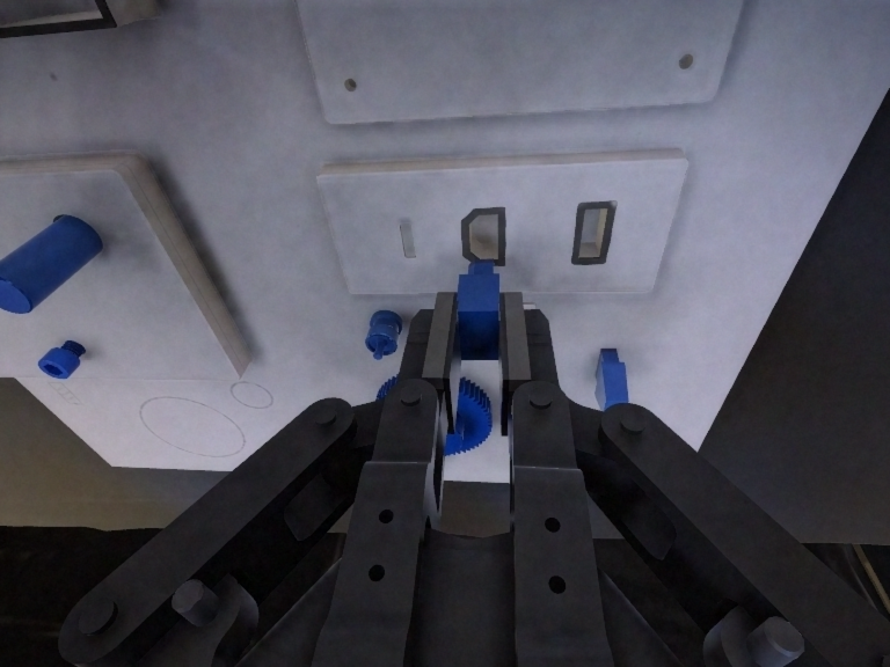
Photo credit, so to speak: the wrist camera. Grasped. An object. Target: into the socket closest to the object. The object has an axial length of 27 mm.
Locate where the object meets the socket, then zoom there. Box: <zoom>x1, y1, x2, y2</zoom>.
<zoom>410, 200, 590, 380</zoom>
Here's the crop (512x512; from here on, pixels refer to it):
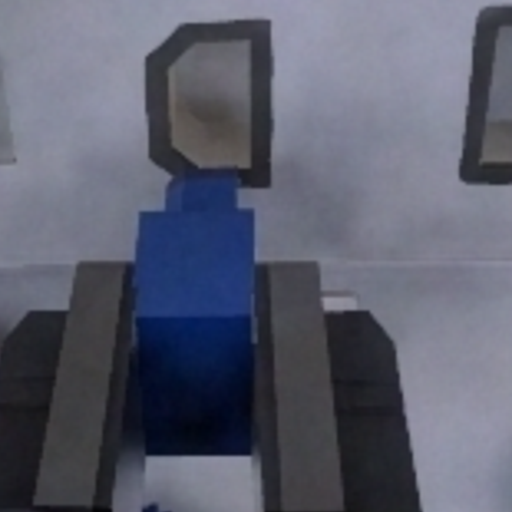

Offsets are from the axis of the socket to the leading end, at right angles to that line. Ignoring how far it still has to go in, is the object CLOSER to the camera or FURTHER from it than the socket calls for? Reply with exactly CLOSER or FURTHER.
FURTHER
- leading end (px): (203, 224)
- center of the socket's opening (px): (210, 108)
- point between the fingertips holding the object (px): (197, 371)
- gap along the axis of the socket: 16.4 mm
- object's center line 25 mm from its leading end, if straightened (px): (195, 369)
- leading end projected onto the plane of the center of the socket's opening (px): (208, 147)
